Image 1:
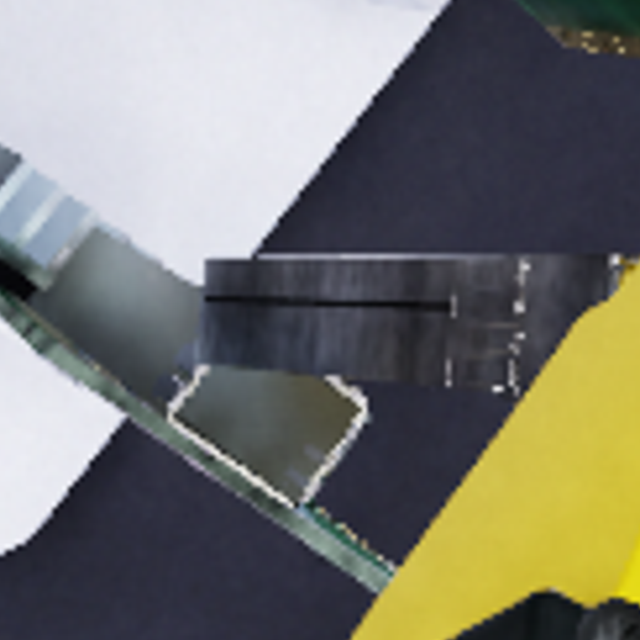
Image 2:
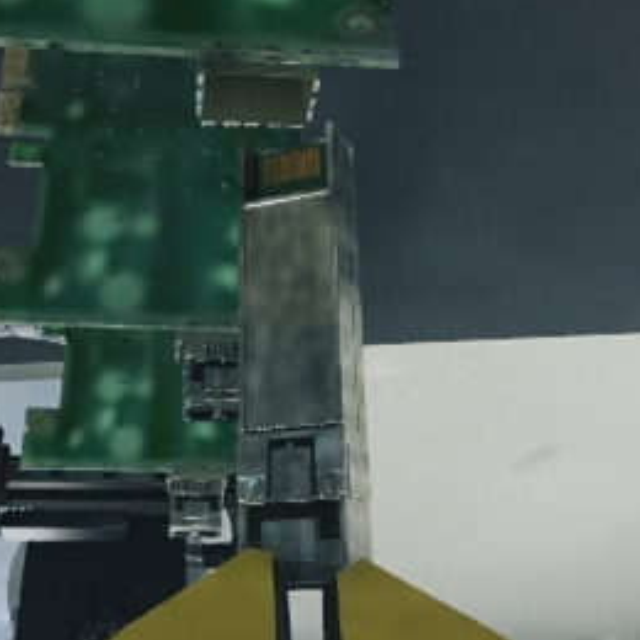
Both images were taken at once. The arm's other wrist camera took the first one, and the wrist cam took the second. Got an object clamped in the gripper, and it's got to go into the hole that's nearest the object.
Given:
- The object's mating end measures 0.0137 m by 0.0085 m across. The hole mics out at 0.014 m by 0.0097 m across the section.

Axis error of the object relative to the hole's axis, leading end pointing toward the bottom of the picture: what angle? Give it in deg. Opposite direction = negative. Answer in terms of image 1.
9
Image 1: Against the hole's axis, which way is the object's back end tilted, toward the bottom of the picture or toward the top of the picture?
up
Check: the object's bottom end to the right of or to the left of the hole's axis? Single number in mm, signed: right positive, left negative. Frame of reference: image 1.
-0.4
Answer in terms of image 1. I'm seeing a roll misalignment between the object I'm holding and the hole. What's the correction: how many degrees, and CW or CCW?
30° CW
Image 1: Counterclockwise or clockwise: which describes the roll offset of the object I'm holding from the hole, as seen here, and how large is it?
Counterclockwise, 30°.
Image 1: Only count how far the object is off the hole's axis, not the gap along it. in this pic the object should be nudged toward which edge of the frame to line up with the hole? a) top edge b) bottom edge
b
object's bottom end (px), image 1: (271, 314)
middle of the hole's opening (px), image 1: (270, 413)
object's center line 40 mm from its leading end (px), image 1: (541, 326)
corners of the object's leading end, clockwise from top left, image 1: (200, 256), (349, 268), (339, 369), (187, 363)
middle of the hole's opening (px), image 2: (256, 99)
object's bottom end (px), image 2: (295, 139)
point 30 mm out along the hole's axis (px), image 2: (260, 302)
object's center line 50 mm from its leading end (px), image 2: (304, 524)
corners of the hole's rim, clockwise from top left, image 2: (204, 71), (315, 77), (304, 126), (200, 120)
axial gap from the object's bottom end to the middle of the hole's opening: 1.3 mm
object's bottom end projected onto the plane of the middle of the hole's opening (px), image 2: (294, 132)
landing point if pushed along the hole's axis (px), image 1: (266, 311)
